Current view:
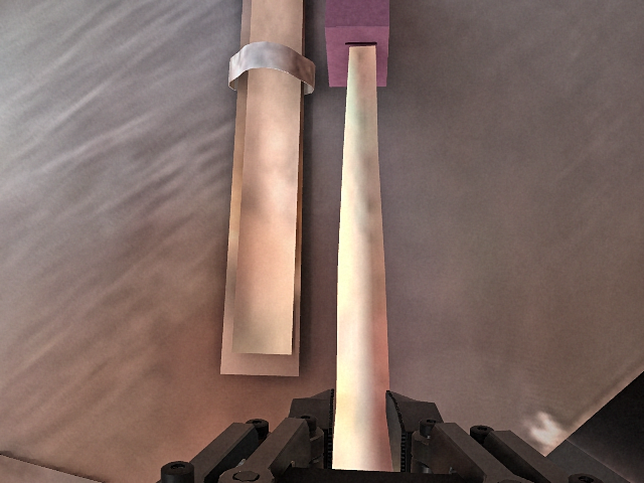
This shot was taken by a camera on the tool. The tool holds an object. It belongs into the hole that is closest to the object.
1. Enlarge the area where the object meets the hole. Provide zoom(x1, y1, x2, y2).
zoom(310, 20, 420, 130)
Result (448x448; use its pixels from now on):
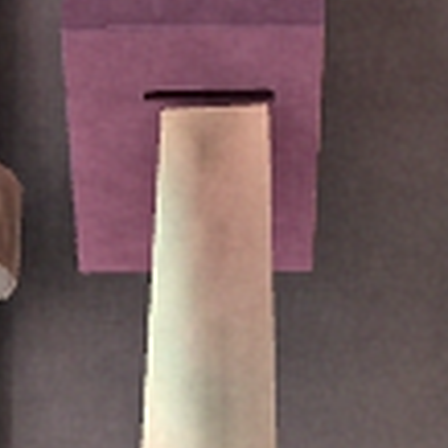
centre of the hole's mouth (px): (209, 94)
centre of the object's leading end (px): (215, 107)
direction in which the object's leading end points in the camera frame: [0.03, -0.93, 0.35]
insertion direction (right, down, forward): [0.04, -0.90, 0.44]
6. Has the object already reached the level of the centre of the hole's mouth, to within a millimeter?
yes
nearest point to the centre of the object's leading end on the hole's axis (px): (209, 98)
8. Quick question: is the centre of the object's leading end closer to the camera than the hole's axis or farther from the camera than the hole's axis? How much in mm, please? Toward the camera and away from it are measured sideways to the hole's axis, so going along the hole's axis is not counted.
farther, 1.5 mm
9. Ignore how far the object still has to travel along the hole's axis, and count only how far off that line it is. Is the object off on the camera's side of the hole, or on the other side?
the other side
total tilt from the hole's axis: 5°
